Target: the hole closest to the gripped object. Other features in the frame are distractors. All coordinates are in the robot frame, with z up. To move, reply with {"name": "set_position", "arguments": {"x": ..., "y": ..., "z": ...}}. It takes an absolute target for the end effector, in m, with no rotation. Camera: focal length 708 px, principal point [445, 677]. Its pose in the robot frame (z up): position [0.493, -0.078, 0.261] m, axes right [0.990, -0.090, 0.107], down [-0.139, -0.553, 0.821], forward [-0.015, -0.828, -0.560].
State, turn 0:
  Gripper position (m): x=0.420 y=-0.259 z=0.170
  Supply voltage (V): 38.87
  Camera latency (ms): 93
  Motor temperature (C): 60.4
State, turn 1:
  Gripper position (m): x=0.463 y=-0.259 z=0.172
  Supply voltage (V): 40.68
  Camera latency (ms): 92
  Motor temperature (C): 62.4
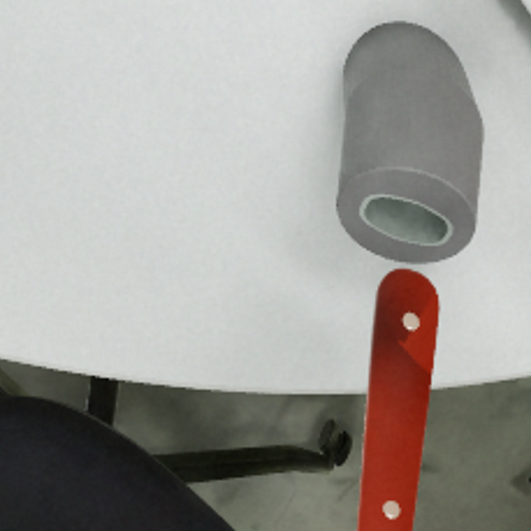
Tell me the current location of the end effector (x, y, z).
x=0.463 y=-0.259 z=0.172
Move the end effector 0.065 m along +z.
{"name": "set_position", "arguments": {"x": 0.463, "y": -0.259, "z": 0.237}}
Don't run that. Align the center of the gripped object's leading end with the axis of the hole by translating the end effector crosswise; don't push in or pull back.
{"name": "set_position", "arguments": {"x": 0.461, "y": -0.259, "z": 0.171}}
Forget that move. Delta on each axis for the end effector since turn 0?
x=0.043 y=0.000 z=0.002
